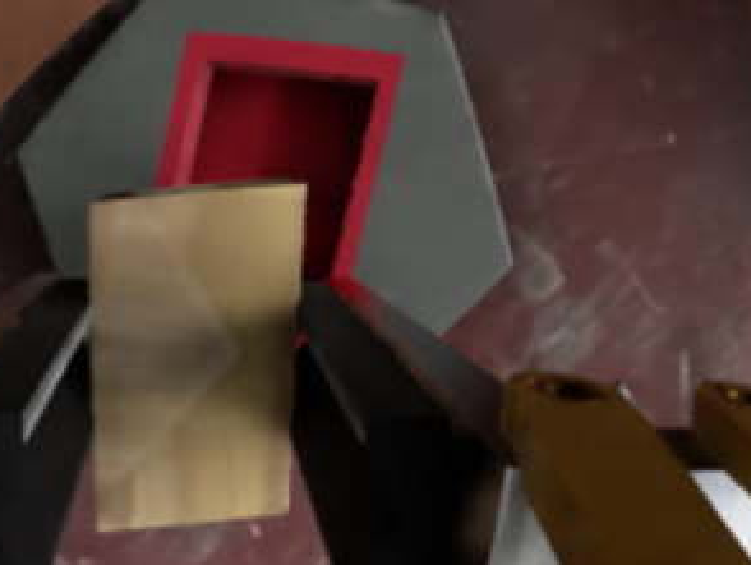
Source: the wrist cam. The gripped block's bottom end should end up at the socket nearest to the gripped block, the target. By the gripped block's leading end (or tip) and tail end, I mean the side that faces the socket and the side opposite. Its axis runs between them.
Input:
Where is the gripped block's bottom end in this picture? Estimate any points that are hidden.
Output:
(192, 325)

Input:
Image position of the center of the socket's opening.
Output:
(259, 199)

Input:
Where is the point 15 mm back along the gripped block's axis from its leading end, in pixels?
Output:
(192, 345)

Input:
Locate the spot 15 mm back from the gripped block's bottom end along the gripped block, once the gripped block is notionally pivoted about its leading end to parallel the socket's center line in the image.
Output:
(176, 344)

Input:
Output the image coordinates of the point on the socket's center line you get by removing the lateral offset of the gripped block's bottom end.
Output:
(245, 207)

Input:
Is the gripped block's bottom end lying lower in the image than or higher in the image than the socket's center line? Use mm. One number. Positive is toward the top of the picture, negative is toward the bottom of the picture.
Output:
-21.0

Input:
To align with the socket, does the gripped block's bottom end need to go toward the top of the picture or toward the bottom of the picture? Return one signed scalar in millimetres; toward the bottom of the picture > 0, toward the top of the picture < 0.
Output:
-21.0

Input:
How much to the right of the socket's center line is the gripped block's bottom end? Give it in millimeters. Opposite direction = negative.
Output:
-9.5

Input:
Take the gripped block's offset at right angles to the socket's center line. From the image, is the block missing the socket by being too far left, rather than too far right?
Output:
Yes

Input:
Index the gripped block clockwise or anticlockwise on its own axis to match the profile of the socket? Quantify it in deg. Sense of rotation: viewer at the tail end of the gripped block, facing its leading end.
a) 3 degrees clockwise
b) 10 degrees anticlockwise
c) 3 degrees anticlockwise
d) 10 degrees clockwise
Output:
d

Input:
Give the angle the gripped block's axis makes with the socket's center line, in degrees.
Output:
10 degrees
